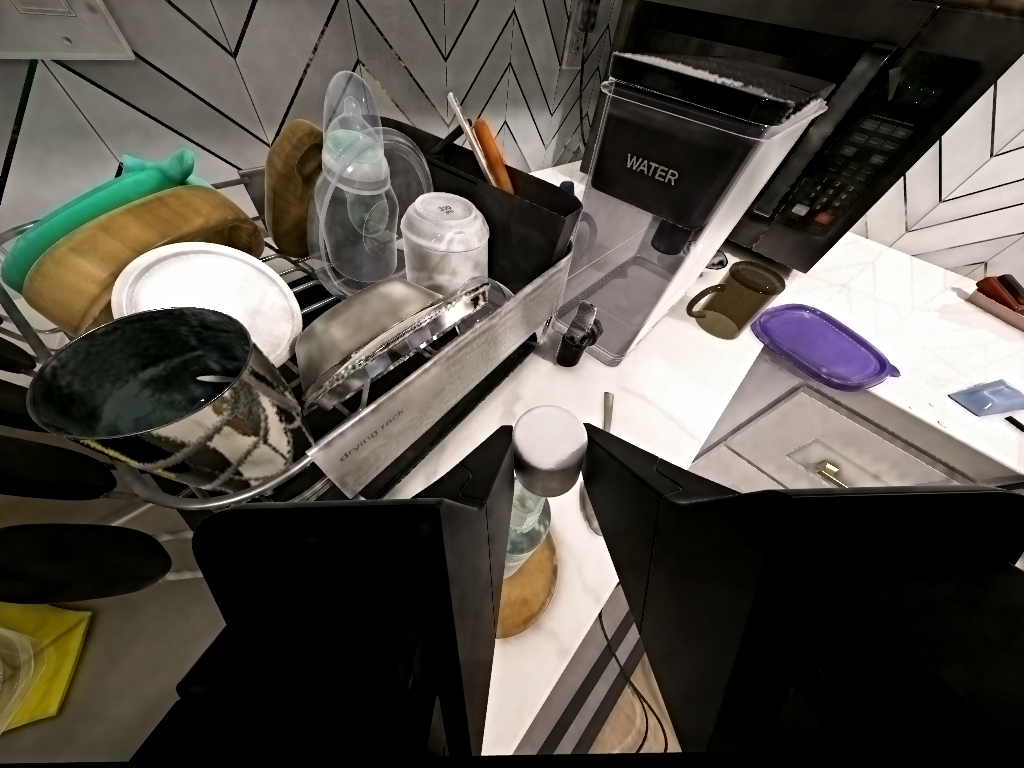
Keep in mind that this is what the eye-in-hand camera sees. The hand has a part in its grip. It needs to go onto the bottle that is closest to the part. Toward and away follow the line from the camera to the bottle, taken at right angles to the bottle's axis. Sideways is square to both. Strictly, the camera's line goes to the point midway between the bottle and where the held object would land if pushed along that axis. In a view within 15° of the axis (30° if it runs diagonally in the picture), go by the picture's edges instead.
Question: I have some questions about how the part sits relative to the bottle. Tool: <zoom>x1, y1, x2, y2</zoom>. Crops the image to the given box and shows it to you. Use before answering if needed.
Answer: <zoom>460, 410, 610, 560</zoom>
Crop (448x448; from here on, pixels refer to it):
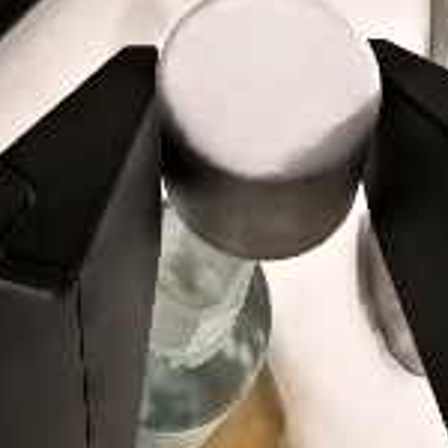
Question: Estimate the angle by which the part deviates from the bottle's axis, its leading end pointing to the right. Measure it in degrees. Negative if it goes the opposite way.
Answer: 9.3
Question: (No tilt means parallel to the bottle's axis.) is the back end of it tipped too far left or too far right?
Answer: left
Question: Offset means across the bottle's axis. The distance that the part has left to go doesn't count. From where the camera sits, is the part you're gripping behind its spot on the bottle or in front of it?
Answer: Behind
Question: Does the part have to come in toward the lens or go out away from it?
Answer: in
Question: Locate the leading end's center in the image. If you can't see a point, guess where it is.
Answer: (259, 163)
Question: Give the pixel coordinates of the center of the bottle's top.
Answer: (196, 258)
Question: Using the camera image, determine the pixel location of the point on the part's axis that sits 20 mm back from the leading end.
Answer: (267, 78)
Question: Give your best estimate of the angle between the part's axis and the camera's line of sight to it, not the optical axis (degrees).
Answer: 24.6°
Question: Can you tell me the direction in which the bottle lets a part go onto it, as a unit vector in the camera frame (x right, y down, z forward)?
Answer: [-0.12, 0.61, 0.79]
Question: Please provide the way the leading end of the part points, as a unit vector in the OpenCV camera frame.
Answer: [0.05, 0.63, 0.77]
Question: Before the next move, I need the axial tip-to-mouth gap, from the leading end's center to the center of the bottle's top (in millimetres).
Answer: 34.8 mm
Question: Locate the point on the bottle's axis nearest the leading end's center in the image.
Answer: (244, 164)
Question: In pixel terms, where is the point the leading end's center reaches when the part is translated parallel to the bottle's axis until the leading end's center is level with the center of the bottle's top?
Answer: (209, 257)
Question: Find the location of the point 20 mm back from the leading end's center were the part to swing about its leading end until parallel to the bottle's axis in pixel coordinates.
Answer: (302, 84)
